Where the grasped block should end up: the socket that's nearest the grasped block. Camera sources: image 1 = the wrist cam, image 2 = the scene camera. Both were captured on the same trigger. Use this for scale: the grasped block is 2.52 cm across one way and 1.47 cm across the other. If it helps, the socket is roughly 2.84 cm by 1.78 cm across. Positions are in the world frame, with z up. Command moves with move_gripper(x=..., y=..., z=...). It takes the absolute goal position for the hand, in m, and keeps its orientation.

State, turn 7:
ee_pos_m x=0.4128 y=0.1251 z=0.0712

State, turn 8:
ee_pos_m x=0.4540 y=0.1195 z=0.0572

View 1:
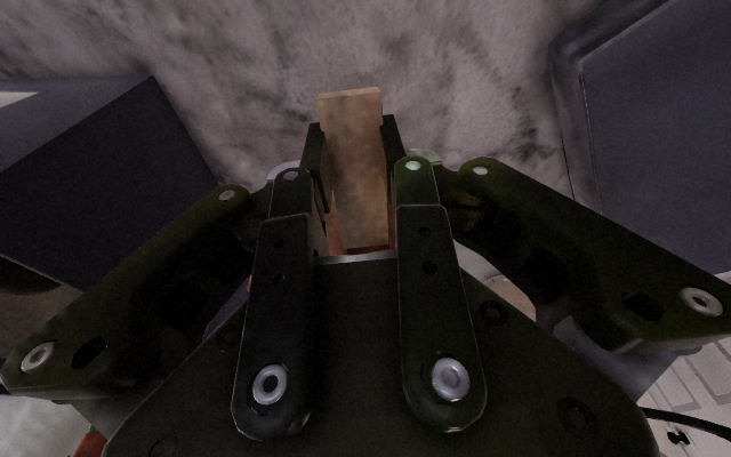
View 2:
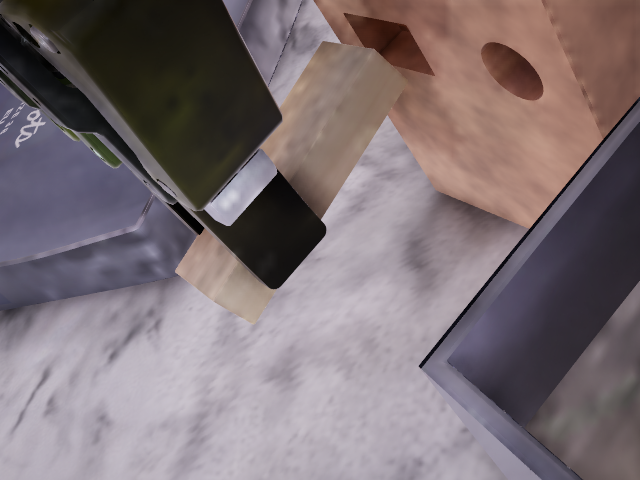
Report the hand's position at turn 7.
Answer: x=0.4128 y=0.1251 z=0.0712
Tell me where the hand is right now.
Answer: x=0.4540 y=0.1195 z=0.0572
